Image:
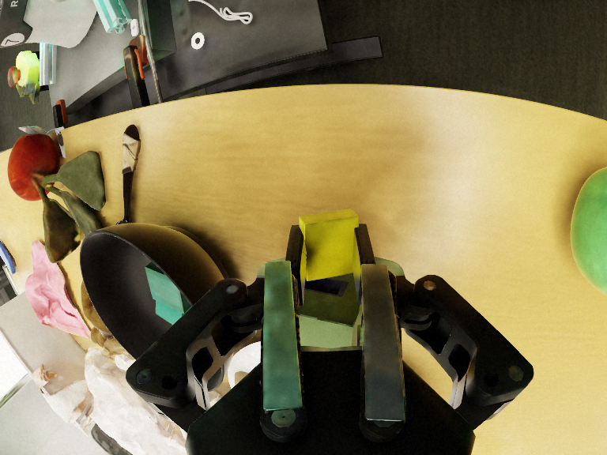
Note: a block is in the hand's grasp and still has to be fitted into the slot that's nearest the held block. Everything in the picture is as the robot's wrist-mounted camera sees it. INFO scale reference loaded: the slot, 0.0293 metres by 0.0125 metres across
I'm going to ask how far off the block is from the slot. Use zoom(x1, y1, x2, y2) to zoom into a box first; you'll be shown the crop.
zoom(250, 210, 390, 350)
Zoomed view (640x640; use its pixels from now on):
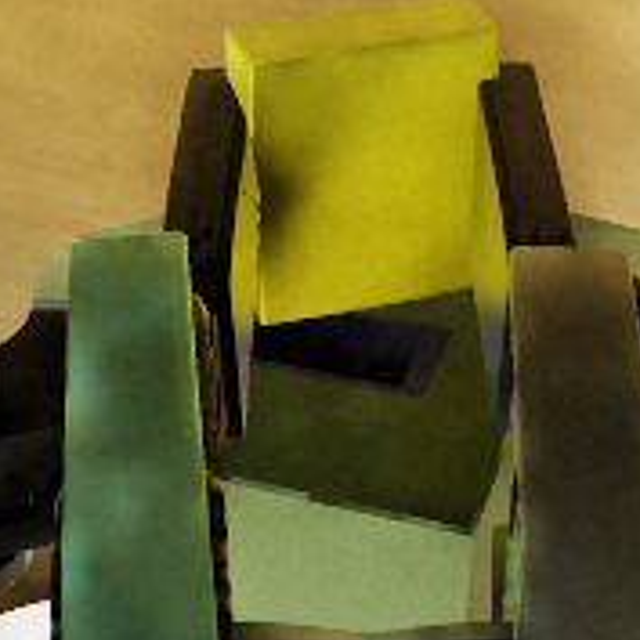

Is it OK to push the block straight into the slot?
No. Twist the block 36° clockwise, as seen from its back end. Move the block 7.2 mm left and 7.3 mm farther from the camera. Then guide it straight in.

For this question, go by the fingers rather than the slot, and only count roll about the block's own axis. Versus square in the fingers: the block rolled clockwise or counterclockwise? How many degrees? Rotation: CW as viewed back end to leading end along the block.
17° counterclockwise

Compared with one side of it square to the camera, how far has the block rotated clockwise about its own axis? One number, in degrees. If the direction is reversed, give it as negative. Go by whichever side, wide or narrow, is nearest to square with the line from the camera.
-18
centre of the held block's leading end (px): [362, 284]
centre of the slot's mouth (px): [304, 337]
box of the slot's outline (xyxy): [180, 290, 427, 387]
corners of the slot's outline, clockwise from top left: [218, 290], [427, 330], [400, 387], [180, 342]
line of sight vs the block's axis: 58°
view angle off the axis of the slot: 54°
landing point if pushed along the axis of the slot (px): [361, 371]
